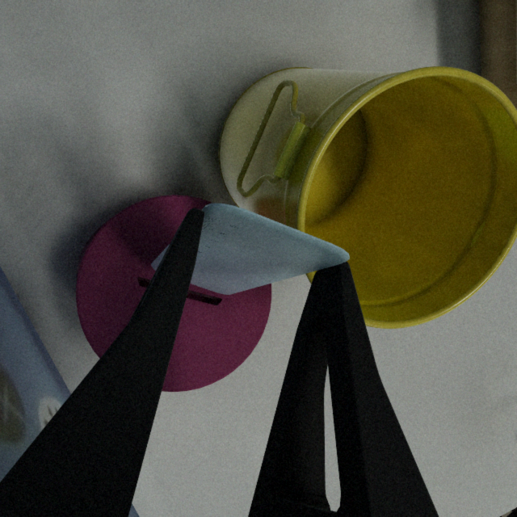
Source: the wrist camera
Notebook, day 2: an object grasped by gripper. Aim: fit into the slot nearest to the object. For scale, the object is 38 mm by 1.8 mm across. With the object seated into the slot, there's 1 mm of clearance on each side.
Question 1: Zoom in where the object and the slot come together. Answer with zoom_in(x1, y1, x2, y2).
zoom_in(60, 150, 290, 380)
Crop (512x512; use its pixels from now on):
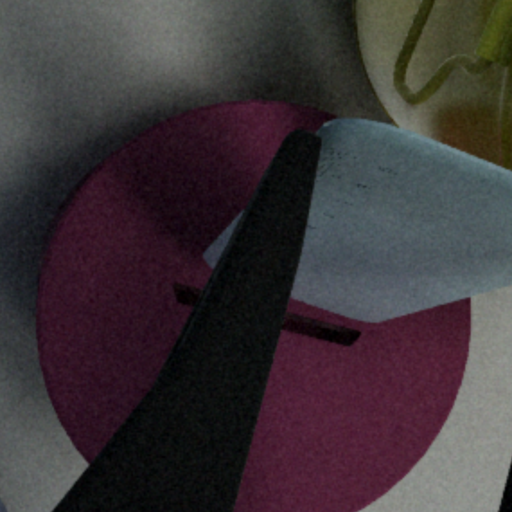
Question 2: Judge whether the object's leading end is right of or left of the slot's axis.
right
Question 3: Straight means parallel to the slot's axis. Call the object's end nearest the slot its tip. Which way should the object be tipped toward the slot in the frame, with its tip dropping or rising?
rising
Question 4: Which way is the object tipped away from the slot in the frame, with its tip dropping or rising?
dropping
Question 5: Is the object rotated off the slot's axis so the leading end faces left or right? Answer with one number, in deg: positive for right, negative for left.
1
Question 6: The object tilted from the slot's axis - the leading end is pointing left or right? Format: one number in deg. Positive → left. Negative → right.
-1
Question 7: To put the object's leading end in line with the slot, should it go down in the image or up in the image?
down
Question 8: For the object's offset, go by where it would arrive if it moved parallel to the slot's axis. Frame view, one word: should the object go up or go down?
down
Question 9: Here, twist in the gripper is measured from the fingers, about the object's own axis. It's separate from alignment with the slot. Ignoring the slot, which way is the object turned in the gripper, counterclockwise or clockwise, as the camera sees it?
It's turned clockwise in the gripper.
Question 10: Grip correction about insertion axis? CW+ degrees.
-2°
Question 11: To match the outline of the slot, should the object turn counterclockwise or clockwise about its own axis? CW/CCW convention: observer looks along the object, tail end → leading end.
counterclockwise
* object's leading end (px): (288, 293)
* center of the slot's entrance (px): (267, 316)
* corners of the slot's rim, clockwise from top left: (174, 281), (360, 331), (356, 348), (169, 300)
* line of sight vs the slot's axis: 11 degrees
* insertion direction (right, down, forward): [-0.33, 0.07, 0.94]
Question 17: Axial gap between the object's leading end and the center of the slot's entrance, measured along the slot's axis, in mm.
Can't tell exactly from nearly end-on: roughly 0 to 10 mm. A side view would settle it.
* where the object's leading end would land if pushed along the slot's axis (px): (281, 294)
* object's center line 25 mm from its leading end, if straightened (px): (316, 289)
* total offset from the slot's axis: 5 mm
